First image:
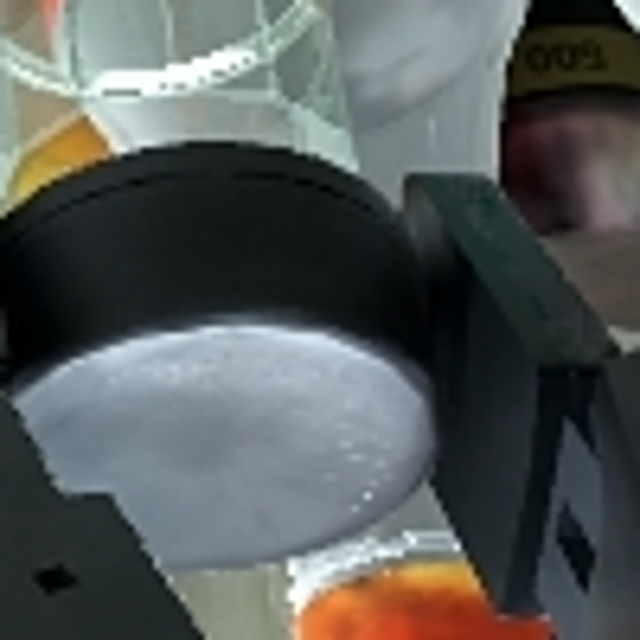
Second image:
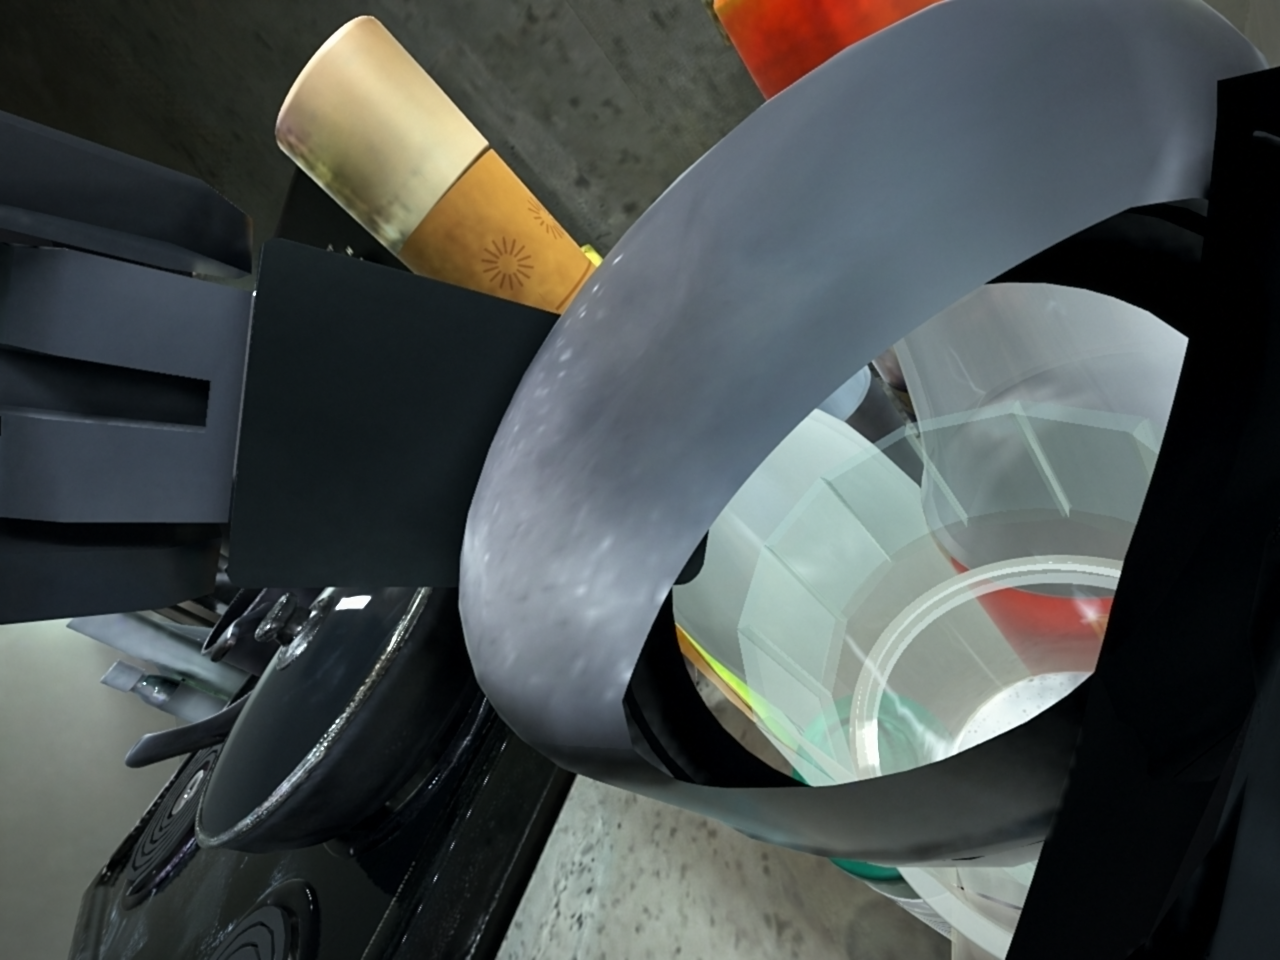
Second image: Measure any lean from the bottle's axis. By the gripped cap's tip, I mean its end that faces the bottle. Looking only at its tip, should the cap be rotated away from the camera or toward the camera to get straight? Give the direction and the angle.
Toward the camera, 5°
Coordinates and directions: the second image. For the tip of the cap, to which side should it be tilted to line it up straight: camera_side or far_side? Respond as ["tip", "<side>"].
["tip", "camera_side"]
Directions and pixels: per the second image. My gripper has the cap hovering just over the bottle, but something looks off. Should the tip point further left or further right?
Further left.
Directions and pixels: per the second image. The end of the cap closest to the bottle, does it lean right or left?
It leans right.
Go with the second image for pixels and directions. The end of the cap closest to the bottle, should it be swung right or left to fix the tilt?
It should be swung left.
